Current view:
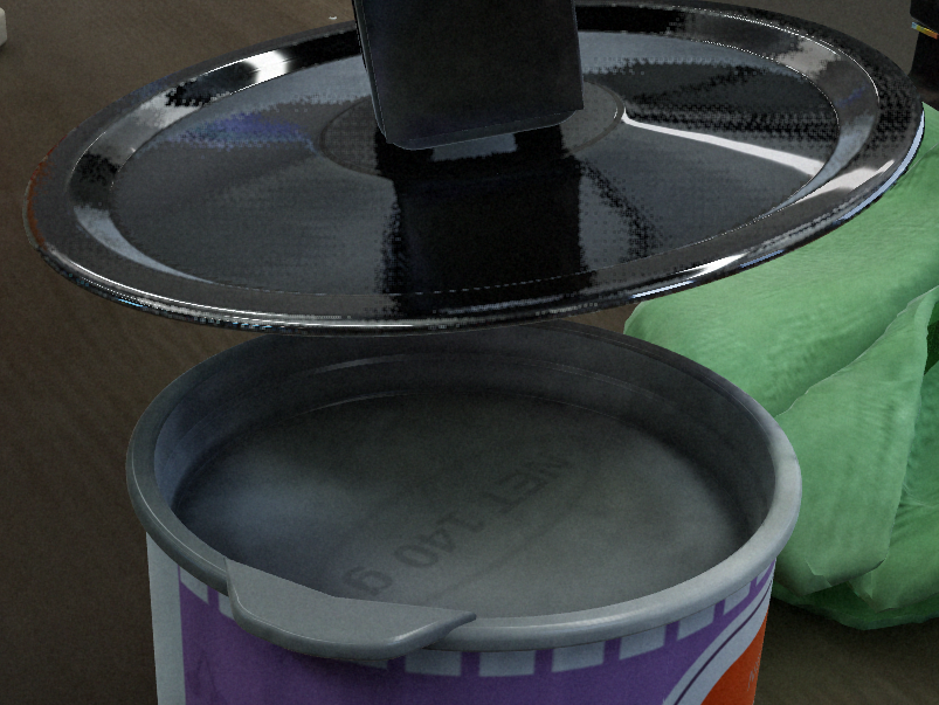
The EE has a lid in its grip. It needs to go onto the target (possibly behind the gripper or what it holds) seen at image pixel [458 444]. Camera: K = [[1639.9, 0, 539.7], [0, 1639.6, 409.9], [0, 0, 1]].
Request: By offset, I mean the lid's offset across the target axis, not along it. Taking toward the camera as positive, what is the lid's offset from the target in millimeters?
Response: -35 mm
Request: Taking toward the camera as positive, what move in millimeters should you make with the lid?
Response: 35 mm
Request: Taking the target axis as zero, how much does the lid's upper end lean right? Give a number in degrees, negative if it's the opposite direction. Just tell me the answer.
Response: -9
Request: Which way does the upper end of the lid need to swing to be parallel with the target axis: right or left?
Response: Right
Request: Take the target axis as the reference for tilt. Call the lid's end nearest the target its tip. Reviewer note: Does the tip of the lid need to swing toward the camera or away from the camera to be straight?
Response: The tip needs to swing 2° toward the camera.
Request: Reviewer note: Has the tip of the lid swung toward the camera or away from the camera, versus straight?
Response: The tip has swung 2° away from the camera.
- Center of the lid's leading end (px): (473, 144)
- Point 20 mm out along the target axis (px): (466, 255)
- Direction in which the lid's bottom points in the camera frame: [0.09, 0.87, 0.49]
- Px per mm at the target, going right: 10.2
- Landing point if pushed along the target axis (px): (467, 303)
